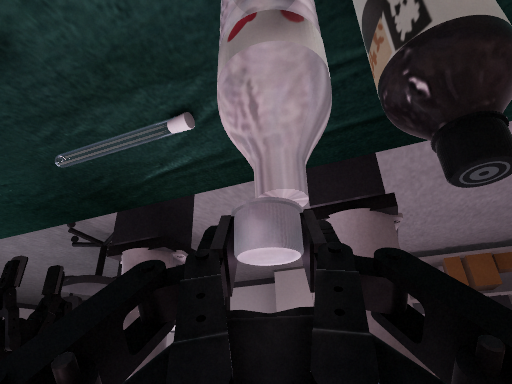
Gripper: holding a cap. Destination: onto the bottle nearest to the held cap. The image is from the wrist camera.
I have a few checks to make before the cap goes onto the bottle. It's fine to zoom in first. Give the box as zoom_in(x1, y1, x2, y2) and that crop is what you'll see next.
zoom_in(230, 140, 360, 270)
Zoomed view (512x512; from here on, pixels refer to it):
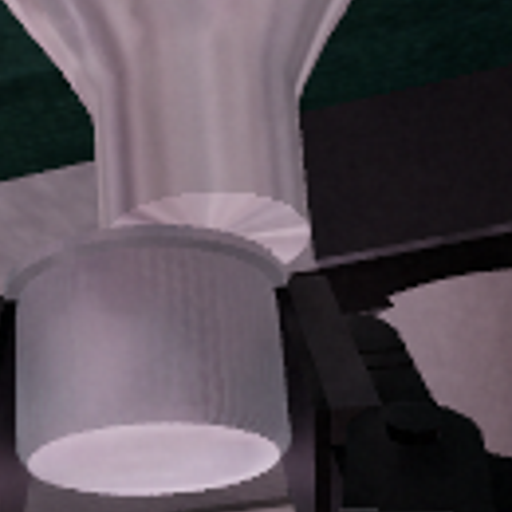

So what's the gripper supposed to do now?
Move the cap 7.8 mm to the right. Then slide it straight on.

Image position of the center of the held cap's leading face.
(145, 286)

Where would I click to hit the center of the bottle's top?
(205, 243)

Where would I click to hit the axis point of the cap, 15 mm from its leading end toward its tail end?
(150, 403)

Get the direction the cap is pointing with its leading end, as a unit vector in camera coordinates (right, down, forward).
[-0.03, -0.88, 0.46]

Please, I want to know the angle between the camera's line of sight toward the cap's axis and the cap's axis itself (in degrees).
66

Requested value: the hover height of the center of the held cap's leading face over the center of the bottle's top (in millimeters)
5.5

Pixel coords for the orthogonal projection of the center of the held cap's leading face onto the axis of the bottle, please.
(208, 283)

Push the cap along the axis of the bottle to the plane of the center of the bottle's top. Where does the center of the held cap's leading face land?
(143, 246)

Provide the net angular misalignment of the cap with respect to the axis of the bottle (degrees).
0
